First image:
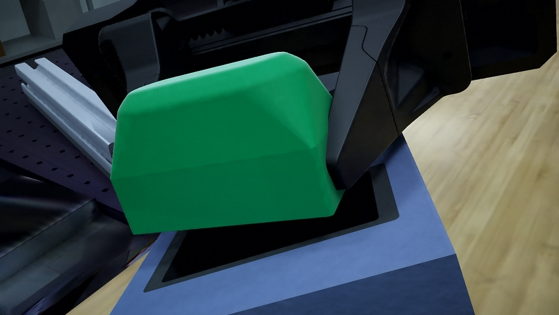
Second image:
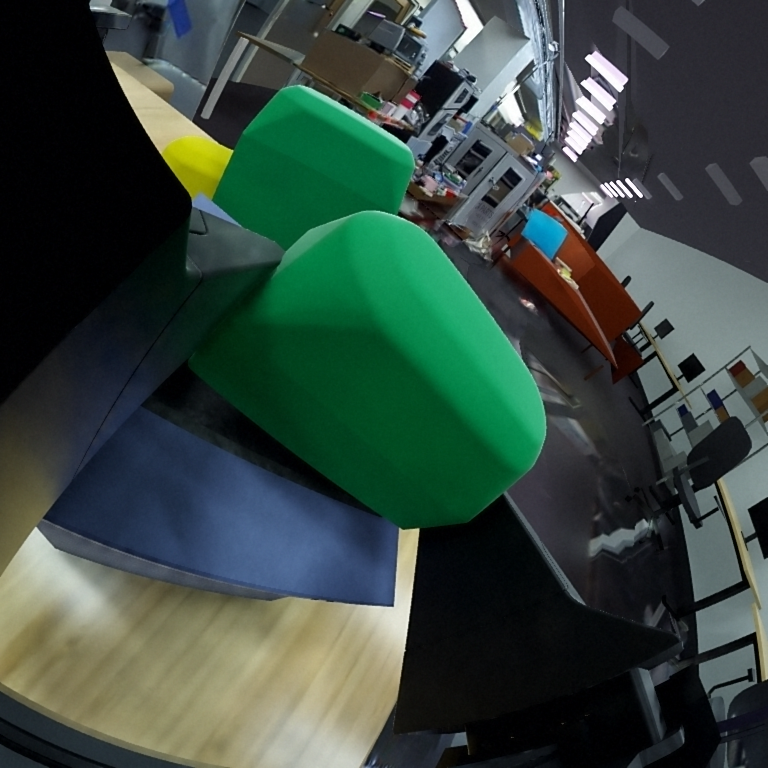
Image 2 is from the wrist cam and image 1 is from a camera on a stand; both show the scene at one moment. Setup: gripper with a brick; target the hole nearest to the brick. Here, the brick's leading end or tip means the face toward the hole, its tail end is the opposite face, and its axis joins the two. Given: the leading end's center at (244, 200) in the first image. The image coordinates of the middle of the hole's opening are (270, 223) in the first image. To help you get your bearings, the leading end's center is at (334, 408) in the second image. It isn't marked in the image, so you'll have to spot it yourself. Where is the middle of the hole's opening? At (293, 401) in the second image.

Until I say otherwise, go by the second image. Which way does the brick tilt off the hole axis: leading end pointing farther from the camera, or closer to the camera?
farther
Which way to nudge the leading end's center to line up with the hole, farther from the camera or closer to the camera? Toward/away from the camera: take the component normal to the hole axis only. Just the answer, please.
closer
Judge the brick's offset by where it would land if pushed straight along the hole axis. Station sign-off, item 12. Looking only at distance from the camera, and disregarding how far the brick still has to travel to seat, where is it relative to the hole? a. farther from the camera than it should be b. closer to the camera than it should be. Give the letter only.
a
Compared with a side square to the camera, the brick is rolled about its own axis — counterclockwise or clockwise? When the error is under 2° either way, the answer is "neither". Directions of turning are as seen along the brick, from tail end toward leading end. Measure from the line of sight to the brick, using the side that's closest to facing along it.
counterclockwise
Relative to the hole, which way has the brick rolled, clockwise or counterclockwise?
clockwise
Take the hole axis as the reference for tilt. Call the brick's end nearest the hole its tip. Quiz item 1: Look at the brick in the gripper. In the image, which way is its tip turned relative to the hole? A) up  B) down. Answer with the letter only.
B
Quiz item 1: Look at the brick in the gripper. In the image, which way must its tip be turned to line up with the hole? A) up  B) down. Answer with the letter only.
A
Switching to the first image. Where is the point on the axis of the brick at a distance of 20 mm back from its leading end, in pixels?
(224, 139)
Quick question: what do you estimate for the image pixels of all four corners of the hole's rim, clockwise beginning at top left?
(190, 227), (369, 170), (379, 219), (160, 283)
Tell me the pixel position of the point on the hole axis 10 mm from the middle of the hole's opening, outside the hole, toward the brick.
(258, 195)
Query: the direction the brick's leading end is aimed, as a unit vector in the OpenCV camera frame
[0.27, 0.92, 0.30]
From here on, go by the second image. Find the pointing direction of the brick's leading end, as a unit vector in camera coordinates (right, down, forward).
[-0.72, 0.32, 0.61]
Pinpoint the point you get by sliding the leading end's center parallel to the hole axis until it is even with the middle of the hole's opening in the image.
(307, 417)
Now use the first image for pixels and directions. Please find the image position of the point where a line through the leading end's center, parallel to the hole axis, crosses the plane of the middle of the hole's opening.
(256, 225)
